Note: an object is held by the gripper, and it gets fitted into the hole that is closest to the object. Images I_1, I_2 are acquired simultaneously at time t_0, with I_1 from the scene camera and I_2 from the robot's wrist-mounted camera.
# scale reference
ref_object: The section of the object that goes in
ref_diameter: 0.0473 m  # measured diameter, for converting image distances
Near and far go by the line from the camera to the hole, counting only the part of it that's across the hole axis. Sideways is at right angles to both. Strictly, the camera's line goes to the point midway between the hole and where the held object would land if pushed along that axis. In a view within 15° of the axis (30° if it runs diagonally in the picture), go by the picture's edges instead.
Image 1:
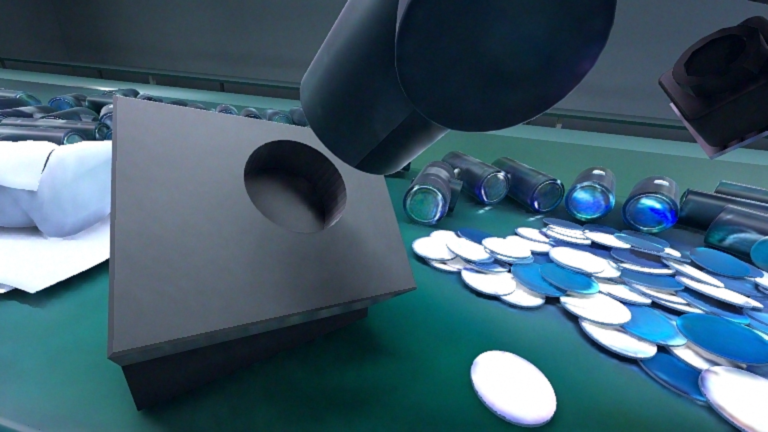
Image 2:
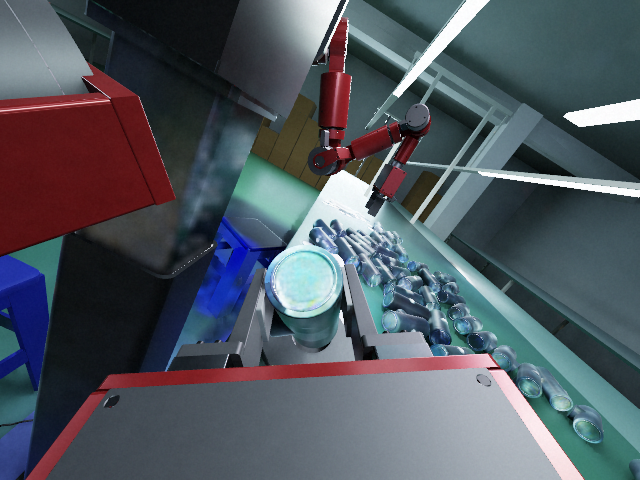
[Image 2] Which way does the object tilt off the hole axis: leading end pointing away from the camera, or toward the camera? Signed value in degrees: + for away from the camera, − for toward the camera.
3

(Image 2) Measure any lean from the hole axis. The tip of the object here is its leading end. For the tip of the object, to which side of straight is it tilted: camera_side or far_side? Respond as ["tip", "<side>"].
["tip", "far_side"]

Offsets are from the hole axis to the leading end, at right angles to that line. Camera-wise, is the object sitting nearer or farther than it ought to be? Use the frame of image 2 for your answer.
nearer

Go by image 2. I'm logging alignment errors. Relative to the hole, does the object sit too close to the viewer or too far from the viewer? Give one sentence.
It sits too close to the viewer.
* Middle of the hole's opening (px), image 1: [300, 183]
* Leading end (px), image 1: [358, 121]
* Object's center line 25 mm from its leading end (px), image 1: [401, 73]
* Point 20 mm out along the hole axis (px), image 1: [316, 160]
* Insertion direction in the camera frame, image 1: [-0.55, 0.41, 0.73]
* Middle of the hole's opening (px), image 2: [312, 330]
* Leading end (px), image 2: [314, 322]
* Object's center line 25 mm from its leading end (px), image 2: [312, 315]
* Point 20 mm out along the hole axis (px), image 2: [311, 325]
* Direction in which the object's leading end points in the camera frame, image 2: [0.04, 0.53, 0.85]
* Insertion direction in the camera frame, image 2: [0.06, 0.58, 0.82]
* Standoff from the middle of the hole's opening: 0.045 m
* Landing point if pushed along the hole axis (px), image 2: [317, 334]
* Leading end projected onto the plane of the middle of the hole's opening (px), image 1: [312, 180]
